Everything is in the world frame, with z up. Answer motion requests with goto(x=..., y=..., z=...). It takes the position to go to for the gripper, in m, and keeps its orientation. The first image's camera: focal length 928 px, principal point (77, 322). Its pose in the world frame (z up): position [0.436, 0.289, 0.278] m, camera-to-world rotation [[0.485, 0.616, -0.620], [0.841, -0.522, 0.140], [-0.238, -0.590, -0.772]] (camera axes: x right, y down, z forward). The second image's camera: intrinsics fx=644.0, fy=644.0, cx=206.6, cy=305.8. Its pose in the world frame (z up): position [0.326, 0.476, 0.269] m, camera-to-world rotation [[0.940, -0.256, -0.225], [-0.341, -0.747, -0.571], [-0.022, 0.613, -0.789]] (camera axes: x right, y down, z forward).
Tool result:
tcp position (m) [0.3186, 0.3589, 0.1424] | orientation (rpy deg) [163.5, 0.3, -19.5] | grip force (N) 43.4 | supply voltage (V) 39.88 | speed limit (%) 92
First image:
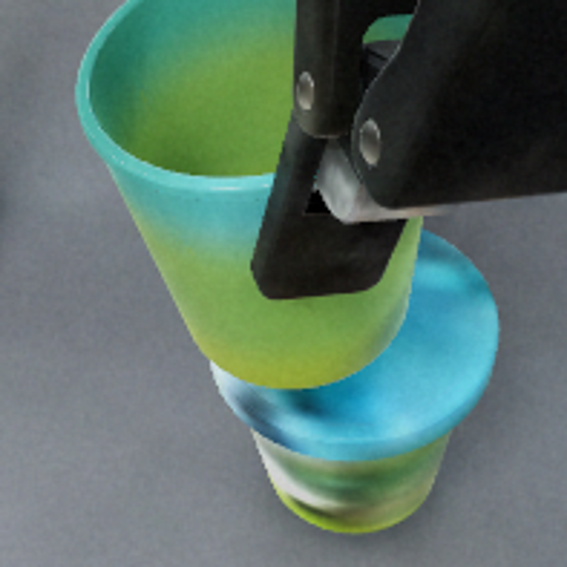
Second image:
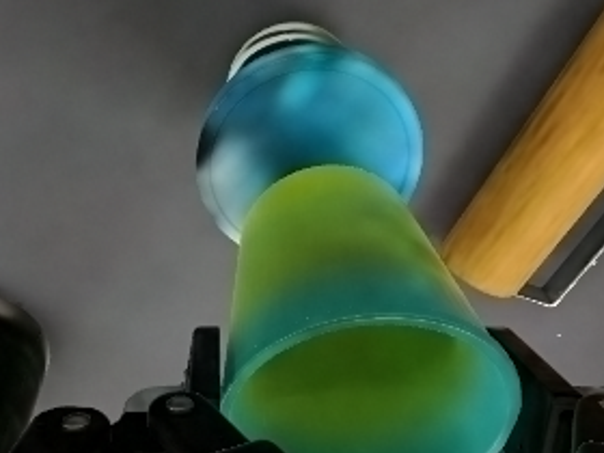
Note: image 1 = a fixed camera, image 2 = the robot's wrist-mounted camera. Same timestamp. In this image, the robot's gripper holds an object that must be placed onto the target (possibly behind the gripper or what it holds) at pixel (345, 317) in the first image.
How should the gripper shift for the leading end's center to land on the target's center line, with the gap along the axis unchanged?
goto(x=0.3194, y=0.3733, z=0.1424)
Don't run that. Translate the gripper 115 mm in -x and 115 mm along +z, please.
goto(x=0.2036, y=0.3589, z=0.2574)
